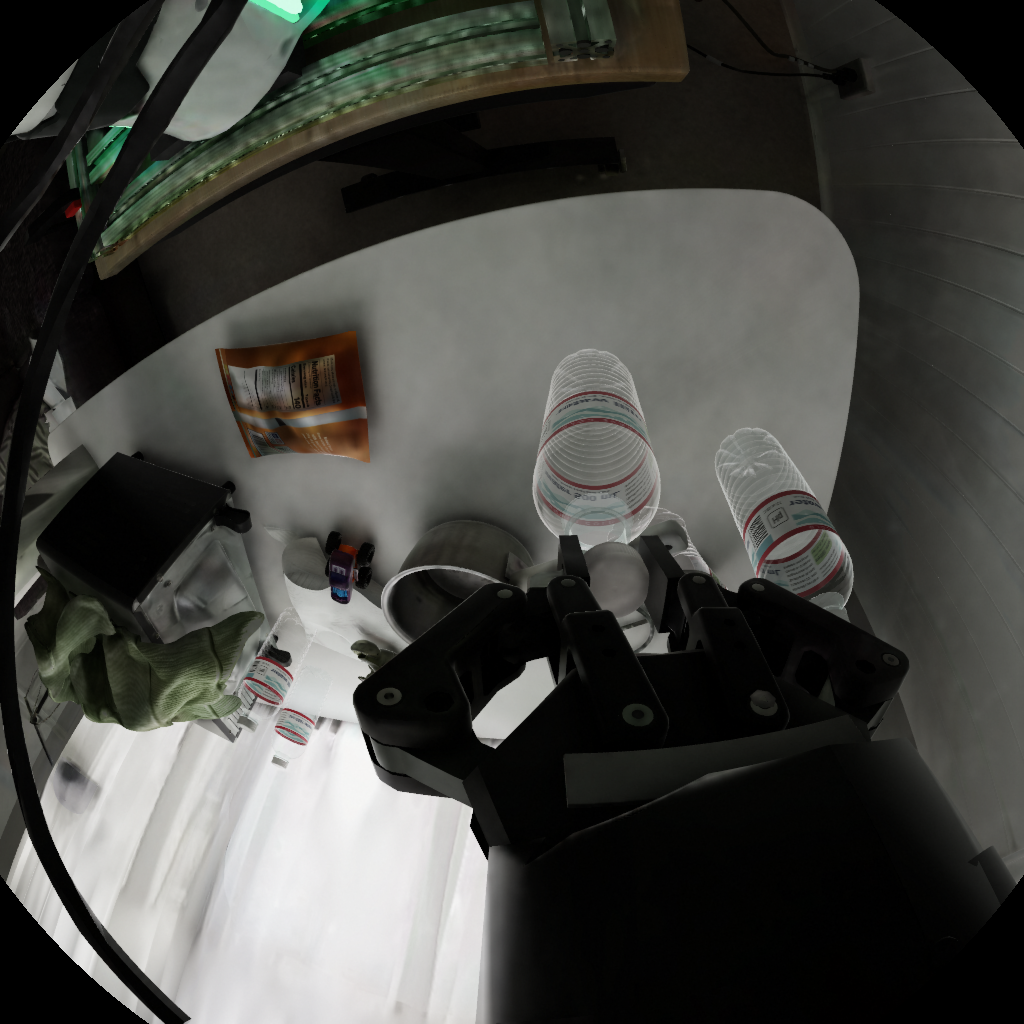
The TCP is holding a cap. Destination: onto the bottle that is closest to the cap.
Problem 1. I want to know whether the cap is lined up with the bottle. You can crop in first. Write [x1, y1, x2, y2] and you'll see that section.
[540, 480, 700, 640]
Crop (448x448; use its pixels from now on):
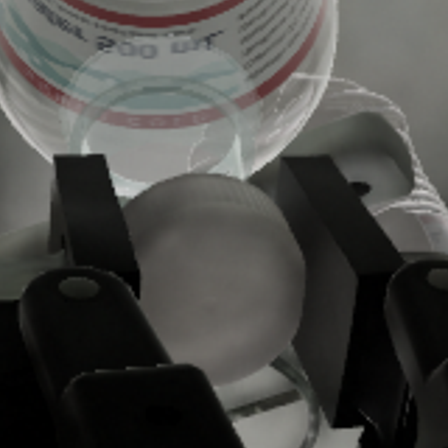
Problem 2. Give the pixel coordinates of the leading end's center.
(195,266)
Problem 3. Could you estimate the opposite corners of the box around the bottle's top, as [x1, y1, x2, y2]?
[69, 82, 254, 223]
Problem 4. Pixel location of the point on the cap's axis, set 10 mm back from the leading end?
(208,300)
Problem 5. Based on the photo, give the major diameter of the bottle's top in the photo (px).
188
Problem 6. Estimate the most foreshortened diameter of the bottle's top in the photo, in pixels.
141
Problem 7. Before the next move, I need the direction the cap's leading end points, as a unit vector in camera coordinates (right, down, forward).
[0.03, -0.31, 0.95]
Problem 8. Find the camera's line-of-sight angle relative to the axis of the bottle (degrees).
40
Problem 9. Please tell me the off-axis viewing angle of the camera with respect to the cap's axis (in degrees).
29
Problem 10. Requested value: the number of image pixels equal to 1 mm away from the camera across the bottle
5.1
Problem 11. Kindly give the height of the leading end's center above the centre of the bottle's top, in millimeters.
22.1
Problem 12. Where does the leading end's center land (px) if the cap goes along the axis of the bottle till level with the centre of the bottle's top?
(190,160)
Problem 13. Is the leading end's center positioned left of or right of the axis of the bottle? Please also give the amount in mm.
4.4 mm right
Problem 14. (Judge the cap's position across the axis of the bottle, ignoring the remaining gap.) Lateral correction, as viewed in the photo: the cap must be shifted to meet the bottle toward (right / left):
Left
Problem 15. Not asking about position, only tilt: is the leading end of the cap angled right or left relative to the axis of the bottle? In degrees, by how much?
9 degrees left
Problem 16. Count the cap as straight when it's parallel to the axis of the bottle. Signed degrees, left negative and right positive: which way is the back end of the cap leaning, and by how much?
+9°
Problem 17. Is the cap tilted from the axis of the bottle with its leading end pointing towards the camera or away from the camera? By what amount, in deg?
18 degrees away
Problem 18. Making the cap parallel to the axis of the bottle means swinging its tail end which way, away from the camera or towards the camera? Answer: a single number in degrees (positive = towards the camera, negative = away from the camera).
-18
